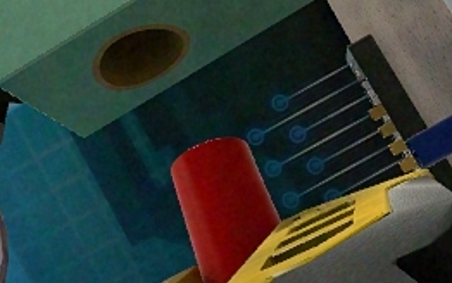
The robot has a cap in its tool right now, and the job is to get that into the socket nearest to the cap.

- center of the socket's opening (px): (141, 57)
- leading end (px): (209, 159)
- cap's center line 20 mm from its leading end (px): (245, 259)
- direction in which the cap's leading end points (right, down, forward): [-0.33, -0.75, 0.57]
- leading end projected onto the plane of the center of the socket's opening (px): (170, 72)
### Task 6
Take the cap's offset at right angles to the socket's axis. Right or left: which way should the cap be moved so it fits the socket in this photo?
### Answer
left
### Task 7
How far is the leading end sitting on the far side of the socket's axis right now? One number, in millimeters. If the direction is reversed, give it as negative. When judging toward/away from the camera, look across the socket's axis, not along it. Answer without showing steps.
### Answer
9.2
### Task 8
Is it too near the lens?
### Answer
No
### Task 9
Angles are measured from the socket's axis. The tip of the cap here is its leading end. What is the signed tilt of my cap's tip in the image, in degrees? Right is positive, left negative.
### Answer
4°
